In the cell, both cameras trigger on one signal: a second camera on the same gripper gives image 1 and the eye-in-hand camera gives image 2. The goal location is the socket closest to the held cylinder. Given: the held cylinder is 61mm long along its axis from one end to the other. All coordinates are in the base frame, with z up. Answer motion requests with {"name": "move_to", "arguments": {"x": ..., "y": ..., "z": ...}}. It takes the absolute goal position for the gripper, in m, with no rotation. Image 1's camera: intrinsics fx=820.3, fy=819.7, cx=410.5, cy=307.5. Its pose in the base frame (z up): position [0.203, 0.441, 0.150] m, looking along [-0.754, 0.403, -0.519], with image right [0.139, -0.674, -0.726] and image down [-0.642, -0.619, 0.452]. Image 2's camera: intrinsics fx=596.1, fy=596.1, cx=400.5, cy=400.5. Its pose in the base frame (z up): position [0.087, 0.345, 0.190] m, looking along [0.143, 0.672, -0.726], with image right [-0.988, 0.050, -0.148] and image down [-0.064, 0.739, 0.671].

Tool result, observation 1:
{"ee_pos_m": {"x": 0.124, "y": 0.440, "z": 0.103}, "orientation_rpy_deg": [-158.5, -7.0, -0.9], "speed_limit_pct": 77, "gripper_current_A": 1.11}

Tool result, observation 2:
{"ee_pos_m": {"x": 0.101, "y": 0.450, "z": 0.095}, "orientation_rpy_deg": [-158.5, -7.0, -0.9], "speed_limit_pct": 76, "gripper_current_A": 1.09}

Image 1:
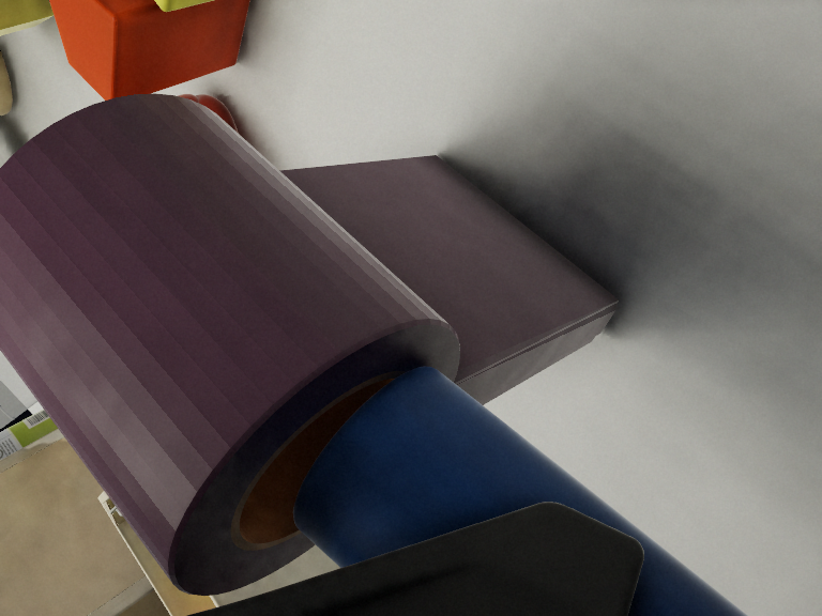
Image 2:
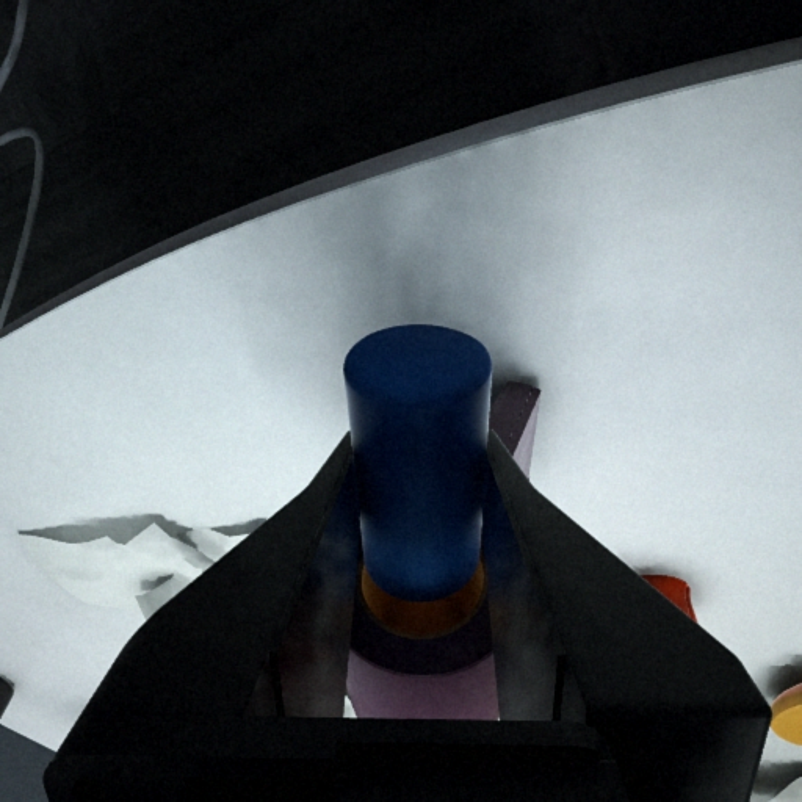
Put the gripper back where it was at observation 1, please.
{"name": "move_to", "arguments": {"x": 0.124, "y": 0.440, "z": 0.103}}
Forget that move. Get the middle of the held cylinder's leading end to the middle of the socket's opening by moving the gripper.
{"name": "move_to", "arguments": {"x": 0.100, "y": 0.451, "z": 0.100}}
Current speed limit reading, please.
76%
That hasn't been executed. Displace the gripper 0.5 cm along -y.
{"name": "move_to", "arguments": {"x": 0.101, "y": 0.445, "z": 0.095}}
